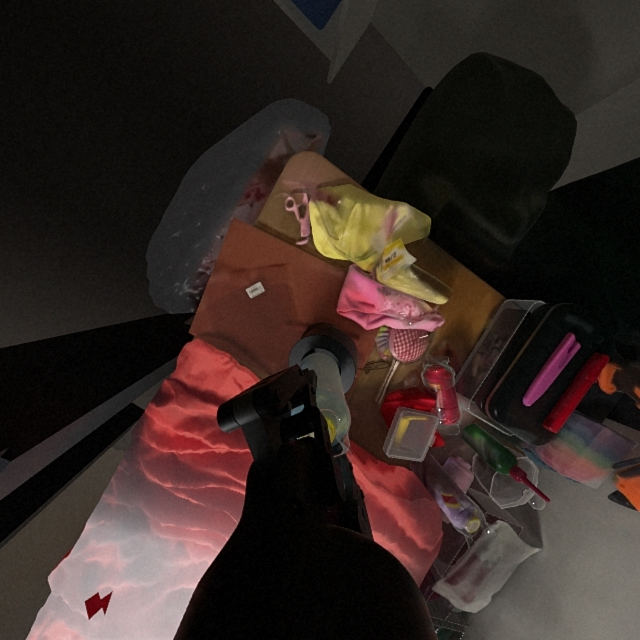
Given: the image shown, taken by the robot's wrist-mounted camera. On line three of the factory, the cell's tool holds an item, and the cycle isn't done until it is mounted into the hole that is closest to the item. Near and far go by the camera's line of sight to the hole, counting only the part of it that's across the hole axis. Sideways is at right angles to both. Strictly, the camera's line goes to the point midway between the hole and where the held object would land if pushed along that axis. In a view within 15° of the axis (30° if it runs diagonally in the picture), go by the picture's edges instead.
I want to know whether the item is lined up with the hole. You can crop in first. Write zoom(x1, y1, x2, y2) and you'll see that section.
zoom(240, 320, 360, 440)
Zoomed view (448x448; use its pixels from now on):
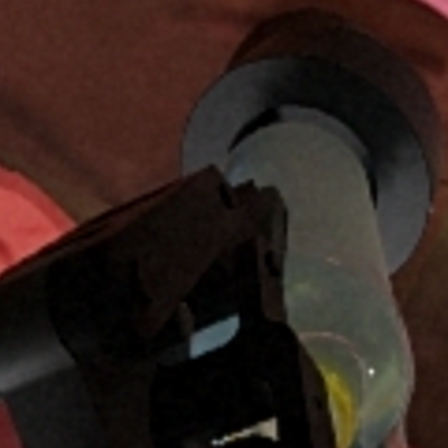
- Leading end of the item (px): (292, 191)
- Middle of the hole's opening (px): (299, 180)
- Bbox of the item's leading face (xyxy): [220, 121, 364, 260]
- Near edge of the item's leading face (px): (327, 129)
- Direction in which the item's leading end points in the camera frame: [-0.01, -0.13, 0.99]
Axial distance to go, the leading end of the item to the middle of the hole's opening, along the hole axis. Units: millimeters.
Unclear from this far: probably 0 to 22 mm. A closer look would settle it.
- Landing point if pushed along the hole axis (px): (299, 180)
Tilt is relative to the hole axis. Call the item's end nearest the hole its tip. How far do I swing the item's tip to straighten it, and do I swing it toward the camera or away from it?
14.0°, toward the camera
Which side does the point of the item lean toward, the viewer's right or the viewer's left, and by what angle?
The viewer's left, 11.7°
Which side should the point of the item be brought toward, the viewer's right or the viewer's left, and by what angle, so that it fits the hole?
The viewer's right, 11.7°
